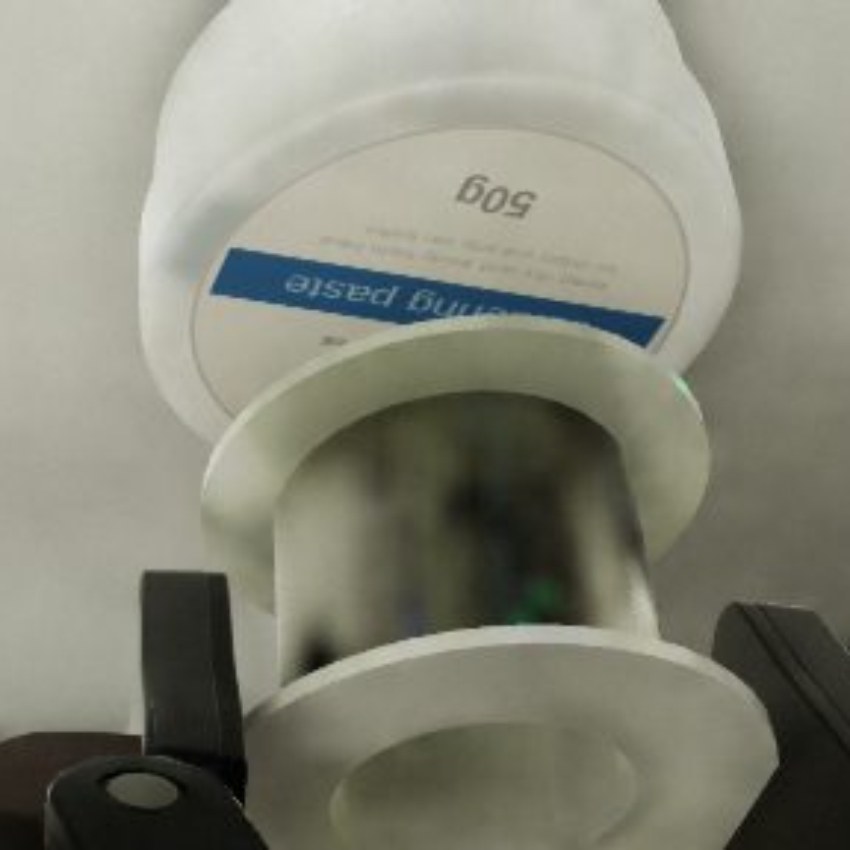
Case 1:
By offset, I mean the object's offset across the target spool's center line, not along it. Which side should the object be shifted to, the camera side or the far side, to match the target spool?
The far side, 7.8 mm.
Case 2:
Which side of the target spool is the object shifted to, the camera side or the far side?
The camera side, 7.8 mm.
